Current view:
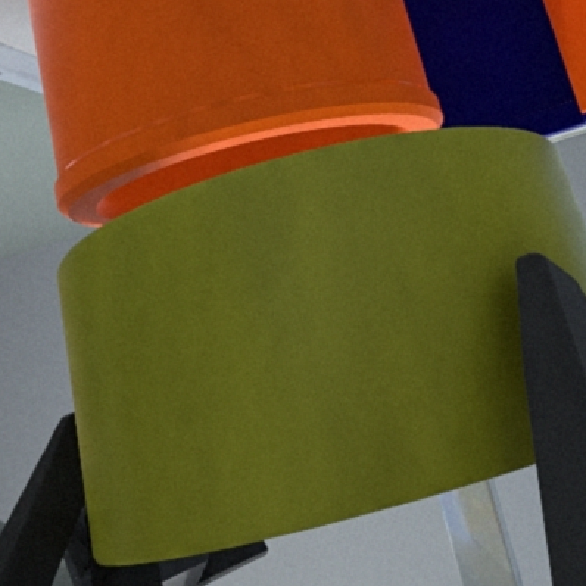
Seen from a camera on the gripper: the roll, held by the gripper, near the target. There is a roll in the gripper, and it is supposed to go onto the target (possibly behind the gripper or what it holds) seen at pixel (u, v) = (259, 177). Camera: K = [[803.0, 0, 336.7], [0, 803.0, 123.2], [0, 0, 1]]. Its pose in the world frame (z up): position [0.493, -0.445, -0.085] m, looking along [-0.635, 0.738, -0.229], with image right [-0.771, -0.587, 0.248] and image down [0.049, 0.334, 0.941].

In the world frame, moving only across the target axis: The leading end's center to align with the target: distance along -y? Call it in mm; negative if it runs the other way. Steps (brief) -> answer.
Move right ≈ -8.3 mm, along [-0.81, -0.59, 0.00]
Move farther from the camera ≈ 0.9 mm, along [-0.59, 0.81, 0.00]
y: -8.3 × -0.59 + 0.9 × 0.81 = 5.6 mm
So: -5.6

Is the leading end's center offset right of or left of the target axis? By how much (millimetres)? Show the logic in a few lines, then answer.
Leading end at (315, 226), target at (259, 177)
Gap along the axis ≈ 12.0 mm
Pushed straight on, it lands at (300, 166)
Its miss has a component of 43.0 px right
Scale that way ≈ 5.16 px/mm
Offset = 43.0 / 5.16 = 8.3 mm
So: Right, 8.3 mm

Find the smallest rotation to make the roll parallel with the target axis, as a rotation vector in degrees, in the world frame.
[-5, -4, 0]

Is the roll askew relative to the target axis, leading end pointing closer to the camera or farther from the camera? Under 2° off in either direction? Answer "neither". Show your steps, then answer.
If it were straight, the roll would be seen about 83° from end-on
It's seen about 77° from end-on
Its rear end leans 83 - 77 = 6° closer to the camera, so its leading end points farther from the camera
So: Farther

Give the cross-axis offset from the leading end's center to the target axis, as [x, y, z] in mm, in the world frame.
[6.2, 5.6, 0.0]

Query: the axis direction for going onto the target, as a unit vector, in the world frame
[0.00, 0.00, -1.00]

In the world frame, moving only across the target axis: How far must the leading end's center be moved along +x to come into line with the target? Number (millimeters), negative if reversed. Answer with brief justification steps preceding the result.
Move right ≈ -8.3 mm, along [-0.81, -0.59, 0.00]
Move farther from the camera ≈ 0.9 mm, along [-0.59, 0.81, 0.00]
x: -8.3 × -0.81 + 0.9 × -0.59 = 6.2 mm
So: 6.2

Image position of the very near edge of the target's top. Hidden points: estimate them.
(242, 133)

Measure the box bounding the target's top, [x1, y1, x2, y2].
[62, 112, 439, 228]

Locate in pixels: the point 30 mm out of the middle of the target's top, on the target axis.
(295, 331)

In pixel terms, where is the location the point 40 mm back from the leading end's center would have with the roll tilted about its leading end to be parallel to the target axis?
(369, 442)

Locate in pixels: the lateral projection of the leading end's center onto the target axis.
(273, 237)
